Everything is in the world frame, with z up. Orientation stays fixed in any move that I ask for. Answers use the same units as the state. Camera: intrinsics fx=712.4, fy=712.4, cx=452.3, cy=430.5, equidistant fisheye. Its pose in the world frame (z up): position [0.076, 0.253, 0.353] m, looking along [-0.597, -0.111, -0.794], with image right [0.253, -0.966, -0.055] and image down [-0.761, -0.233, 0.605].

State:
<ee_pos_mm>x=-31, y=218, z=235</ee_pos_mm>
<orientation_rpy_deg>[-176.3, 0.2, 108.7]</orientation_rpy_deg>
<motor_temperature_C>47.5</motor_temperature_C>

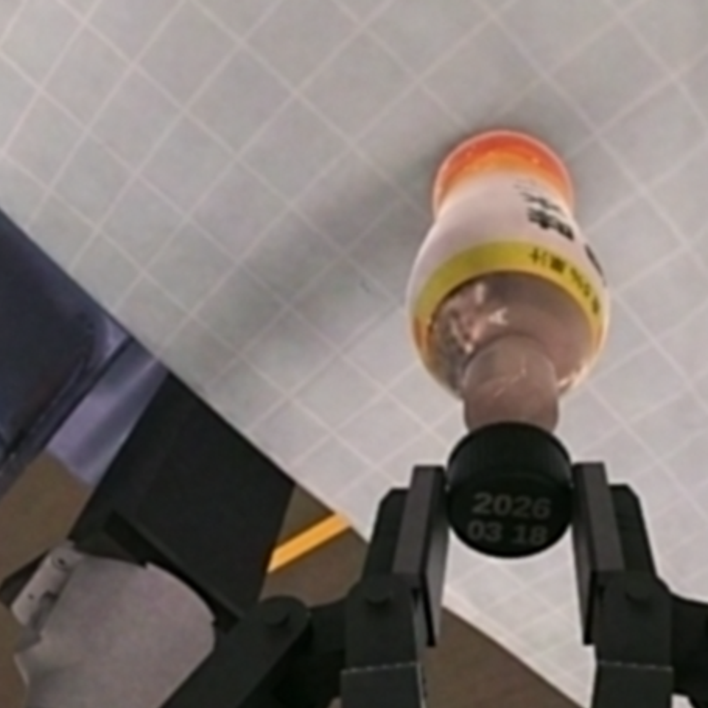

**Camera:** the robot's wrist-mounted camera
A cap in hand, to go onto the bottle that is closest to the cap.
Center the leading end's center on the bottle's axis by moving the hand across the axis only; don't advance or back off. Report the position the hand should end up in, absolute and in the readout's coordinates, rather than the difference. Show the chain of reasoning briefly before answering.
Now at x=-31, y=218, z=235
Move by x=3, y=0, z=0
x: -31 + 3 = -28
y: 218 + 0 = 218
z: 235 + 0 = 235
Answer: x=-28, y=218, z=235
